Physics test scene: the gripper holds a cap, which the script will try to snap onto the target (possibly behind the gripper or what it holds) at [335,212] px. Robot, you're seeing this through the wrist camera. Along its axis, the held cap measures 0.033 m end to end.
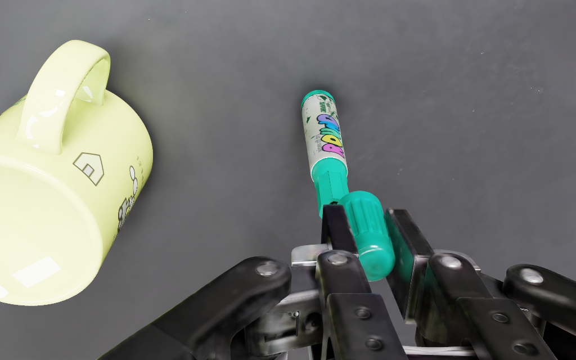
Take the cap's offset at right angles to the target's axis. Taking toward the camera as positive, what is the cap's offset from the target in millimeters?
4 mm
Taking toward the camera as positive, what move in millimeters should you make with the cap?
-4 mm
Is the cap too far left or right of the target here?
right
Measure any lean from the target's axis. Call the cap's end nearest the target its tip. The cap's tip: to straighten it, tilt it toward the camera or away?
Toward, by 3°.
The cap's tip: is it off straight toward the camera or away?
Away, by 3°.
